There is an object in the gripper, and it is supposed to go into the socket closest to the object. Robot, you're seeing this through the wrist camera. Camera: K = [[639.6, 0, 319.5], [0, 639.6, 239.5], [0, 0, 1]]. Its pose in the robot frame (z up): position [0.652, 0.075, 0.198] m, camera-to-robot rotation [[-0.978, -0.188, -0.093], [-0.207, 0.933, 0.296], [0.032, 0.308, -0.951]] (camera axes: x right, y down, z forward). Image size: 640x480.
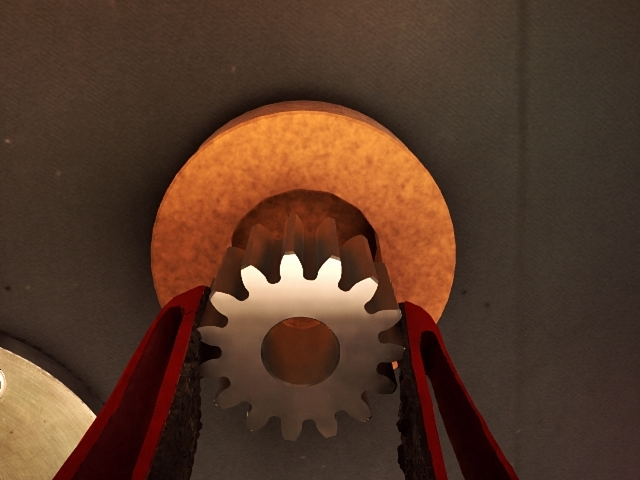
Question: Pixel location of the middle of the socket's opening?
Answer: (304, 265)
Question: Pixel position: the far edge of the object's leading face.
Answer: (303, 378)
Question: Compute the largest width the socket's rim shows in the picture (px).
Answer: 157
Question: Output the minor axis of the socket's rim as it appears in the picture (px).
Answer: 146
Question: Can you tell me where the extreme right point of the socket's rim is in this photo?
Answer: (382, 264)
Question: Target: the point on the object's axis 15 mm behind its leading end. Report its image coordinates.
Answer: (301, 328)
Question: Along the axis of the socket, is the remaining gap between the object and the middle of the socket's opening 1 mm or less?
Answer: No
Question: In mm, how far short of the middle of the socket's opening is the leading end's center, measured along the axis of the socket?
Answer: 32.0 mm
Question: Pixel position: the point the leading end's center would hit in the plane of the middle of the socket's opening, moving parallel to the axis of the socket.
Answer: (301, 254)
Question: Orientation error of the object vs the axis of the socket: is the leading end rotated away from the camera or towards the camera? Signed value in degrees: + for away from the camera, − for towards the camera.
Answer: -1
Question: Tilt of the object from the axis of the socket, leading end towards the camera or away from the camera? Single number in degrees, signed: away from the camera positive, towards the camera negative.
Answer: -1
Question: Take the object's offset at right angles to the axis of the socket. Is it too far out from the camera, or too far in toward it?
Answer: Too far in toward the camera, 3.4 mm.
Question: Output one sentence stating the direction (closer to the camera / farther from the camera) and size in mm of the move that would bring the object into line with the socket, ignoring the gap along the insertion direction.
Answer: Move it 3.4 mm farther from the camera.
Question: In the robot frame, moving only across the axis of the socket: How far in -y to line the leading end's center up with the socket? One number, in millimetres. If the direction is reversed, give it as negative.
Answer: -3.1
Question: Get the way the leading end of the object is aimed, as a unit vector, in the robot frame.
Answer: [-0.01, -0.02, -1.00]
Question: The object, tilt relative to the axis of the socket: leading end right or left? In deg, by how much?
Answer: 1° right
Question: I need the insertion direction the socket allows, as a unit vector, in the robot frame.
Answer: [0.00, 0.00, -1.00]
